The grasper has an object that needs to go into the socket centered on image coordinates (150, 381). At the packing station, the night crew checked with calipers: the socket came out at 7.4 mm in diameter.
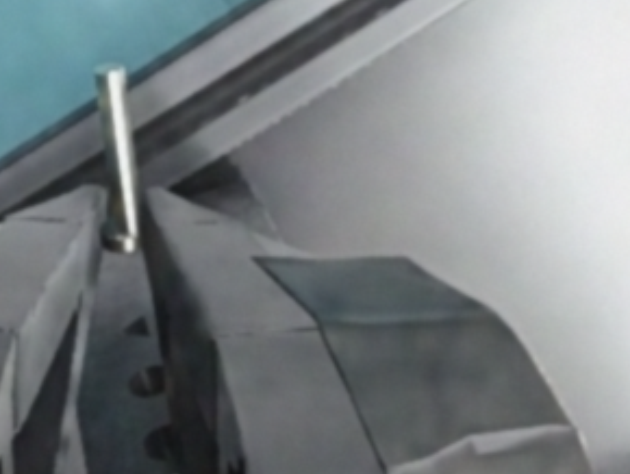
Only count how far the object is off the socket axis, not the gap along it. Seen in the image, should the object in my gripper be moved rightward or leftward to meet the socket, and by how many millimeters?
Leftward, 2.7 mm
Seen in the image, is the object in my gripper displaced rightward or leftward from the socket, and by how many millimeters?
Rightward, 2.7 mm
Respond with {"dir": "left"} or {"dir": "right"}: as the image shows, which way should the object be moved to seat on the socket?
{"dir": "left"}
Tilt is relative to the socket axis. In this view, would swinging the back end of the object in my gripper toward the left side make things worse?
No
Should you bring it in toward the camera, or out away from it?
In toward the camera
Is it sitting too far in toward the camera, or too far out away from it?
Too far out away from it
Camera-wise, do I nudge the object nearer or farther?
nearer
